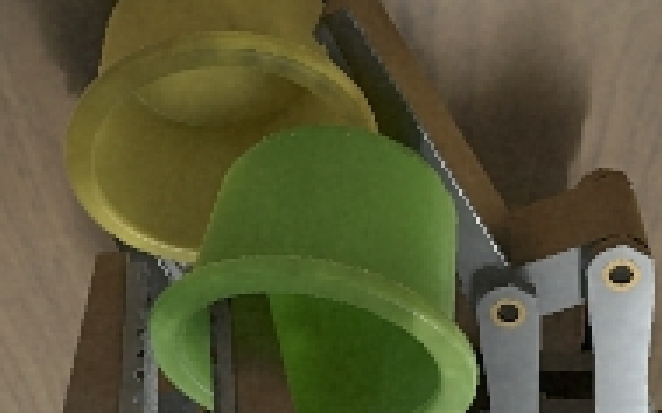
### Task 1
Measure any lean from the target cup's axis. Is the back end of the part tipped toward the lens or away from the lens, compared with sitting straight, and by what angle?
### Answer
Away from the lens, 3°
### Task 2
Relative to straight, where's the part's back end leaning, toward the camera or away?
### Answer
It's leaning away from the camera.
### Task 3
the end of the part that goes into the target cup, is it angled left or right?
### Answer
right
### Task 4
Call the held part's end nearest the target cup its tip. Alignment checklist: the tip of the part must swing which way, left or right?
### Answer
left
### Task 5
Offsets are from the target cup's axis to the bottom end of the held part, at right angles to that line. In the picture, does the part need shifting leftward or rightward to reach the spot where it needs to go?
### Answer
It needs shifting leftward.
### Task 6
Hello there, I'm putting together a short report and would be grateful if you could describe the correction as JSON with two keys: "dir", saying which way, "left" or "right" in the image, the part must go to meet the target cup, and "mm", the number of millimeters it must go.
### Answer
{"dir": "left", "mm": 19.9}
